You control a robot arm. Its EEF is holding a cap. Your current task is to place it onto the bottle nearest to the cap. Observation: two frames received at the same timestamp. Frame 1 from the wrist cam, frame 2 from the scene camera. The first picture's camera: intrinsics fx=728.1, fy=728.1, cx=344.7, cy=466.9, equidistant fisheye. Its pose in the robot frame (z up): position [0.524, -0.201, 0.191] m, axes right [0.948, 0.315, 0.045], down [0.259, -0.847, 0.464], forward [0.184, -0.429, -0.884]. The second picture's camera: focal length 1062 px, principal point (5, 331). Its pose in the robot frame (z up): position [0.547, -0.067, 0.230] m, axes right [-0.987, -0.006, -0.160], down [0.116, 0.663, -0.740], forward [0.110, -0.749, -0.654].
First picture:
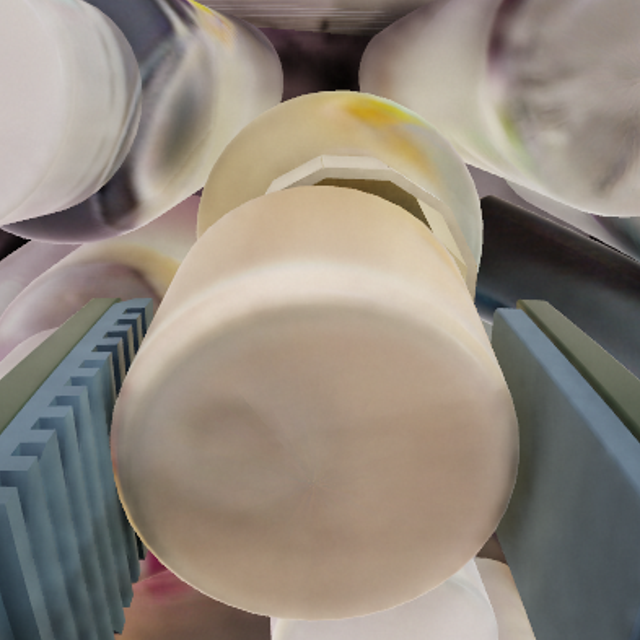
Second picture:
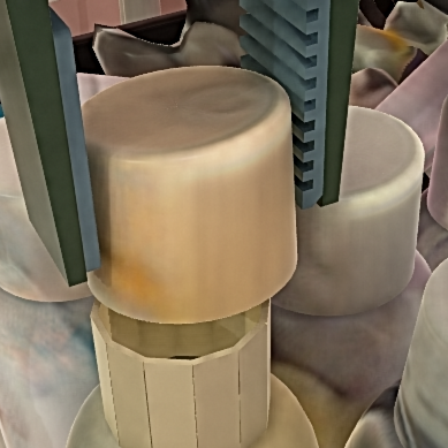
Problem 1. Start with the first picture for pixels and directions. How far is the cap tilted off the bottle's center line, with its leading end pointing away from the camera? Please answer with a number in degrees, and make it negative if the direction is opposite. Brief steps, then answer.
If it were straight, the cap would be seen about 17° from end-on
It's seen about 24° from end-on
Its rear end leans 24 - 17 = 7° farther from the camera, so its leading end points closer to the camera
Answer: -7

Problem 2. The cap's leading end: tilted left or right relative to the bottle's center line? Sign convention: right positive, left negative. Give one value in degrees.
+1

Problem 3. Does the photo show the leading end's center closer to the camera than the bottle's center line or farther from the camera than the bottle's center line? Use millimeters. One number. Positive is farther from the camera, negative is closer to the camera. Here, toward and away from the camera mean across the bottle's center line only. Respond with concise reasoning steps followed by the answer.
The first picture: leading end at (318, 335), bottle at (352, 292)
The second picture: leading end at (189, 265), bottle at (179, 303)
Let g be the gap along the axis, d the offset away from the first picture's camera, and s the offset to the right in the first picture
s ≈ -5.0 mm
In the first picture it looks 4.4 mm out along the axis: 0.25 g + 0.96 d + 0.1 s = 4.4
In the second picture it looks 7.2 mm out along the axis: 0.76 g + 0.57 d - 0.31 s = 7.2
Solving: g = 4.5 mm, d = 3.9 mm
Answer: +3.9
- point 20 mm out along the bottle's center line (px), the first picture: (362, 337)
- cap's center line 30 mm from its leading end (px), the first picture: (320, 469)
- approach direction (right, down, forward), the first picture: [-0.04, -0.46, 0.88]
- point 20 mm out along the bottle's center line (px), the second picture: (173, 218)
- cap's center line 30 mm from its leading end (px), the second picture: (174, 120)
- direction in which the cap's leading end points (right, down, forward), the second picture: [0.19, 0.81, 0.56]
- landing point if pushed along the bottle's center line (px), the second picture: (191, 282)
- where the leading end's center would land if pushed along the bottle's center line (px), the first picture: (318, 325)
